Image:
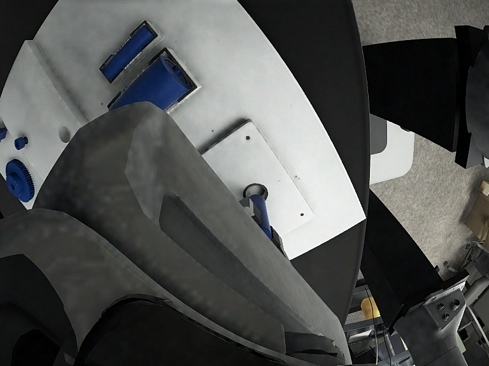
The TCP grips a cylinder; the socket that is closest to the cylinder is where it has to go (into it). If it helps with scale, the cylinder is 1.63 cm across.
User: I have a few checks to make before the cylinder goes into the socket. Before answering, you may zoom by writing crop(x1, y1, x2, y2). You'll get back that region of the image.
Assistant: crop(210, 150, 310, 250)
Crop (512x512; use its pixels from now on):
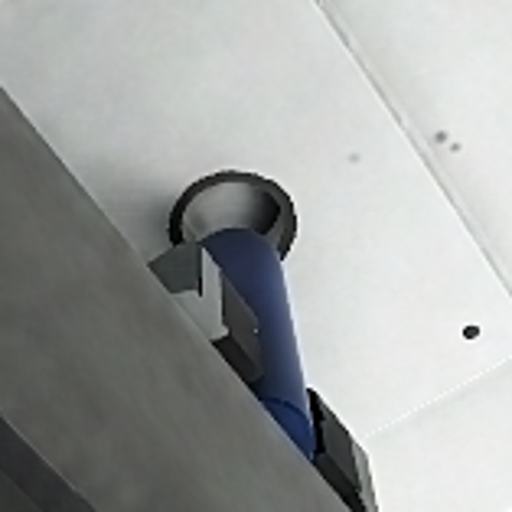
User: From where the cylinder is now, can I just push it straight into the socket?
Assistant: No. Swing the cylinder's tail end 5° farther from the camera, pivoting on its leading end. Shift the cylinder 0.05 cm right and 0.47 cm closer to the camera. Then push it straight in.
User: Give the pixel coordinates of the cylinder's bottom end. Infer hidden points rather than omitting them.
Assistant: [233, 269]
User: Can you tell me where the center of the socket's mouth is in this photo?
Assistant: [233, 227]
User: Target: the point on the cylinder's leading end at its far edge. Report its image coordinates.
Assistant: [237, 311]
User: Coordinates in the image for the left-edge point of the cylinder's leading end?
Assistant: [185, 274]
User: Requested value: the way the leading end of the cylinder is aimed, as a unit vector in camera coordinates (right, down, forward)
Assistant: [-0.01, -0.39, 0.92]
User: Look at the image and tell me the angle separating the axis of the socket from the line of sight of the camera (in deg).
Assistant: 31
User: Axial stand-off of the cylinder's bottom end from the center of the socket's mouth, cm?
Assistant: 0.61 cm
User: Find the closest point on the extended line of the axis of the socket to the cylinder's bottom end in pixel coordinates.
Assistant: [234, 246]
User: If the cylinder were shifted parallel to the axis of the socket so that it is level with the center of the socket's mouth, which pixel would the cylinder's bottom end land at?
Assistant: [232, 250]
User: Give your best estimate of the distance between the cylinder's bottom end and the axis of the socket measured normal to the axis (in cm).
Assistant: 0.47
